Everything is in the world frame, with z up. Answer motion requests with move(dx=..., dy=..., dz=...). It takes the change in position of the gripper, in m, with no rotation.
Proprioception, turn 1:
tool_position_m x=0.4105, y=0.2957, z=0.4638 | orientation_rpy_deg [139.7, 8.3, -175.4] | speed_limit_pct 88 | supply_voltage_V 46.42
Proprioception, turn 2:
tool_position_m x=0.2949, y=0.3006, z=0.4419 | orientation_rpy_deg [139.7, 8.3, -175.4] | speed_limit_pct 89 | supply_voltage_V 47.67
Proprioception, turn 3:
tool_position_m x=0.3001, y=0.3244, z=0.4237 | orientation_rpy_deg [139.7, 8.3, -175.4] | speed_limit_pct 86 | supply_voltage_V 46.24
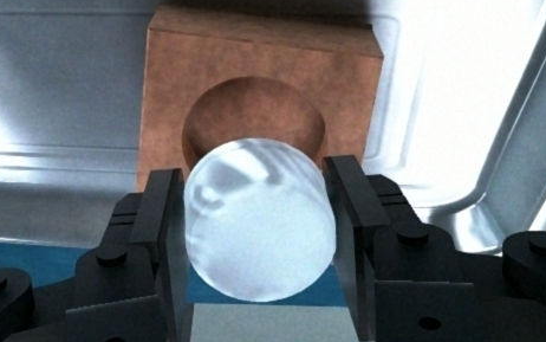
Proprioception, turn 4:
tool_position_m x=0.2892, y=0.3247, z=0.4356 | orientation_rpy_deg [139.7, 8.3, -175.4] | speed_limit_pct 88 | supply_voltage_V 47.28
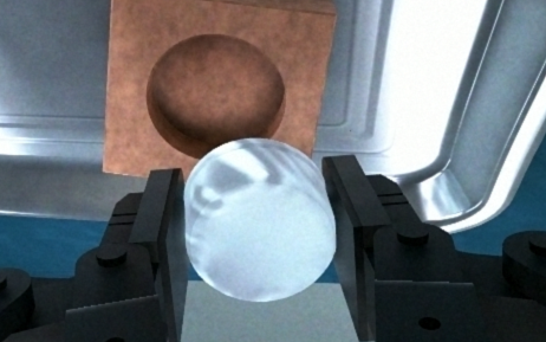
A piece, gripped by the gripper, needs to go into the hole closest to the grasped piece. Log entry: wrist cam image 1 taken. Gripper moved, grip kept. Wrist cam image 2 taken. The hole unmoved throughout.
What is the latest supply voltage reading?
47.28 V

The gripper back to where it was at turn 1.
move(dx=0.1213, dy=-0.0290, dz=0.0282)
